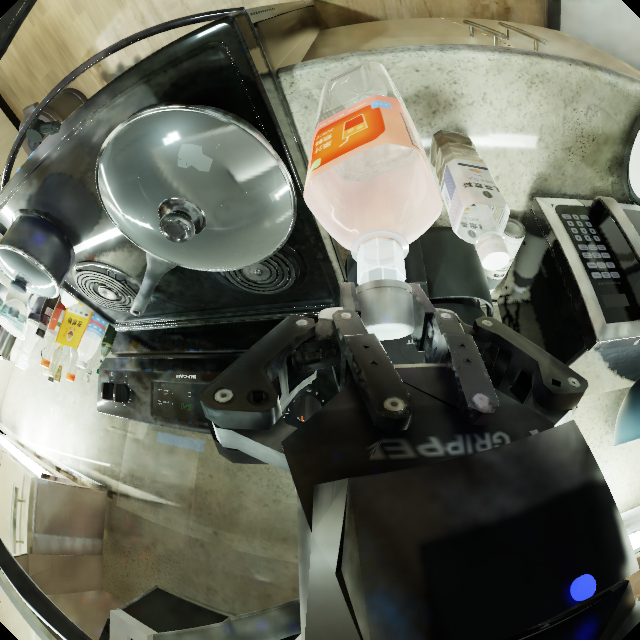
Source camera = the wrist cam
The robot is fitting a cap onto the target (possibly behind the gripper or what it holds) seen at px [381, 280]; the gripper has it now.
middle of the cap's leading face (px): [382, 291]
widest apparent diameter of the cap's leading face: 59 px
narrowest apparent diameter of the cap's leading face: 24 px
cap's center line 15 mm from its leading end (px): [384, 317]
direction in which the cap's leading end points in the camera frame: [0.00, -0.94, 0.34]
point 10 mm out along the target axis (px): [382, 296]
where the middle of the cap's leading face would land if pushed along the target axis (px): [381, 283]
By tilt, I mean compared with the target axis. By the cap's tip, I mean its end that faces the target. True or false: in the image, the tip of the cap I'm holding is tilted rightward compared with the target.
False
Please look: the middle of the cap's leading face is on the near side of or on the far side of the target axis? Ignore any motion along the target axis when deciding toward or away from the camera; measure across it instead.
far side
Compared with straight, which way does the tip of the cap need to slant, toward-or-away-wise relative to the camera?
Away from the camera
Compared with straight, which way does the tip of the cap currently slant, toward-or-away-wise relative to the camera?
Toward the camera
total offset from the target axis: 2.8 mm
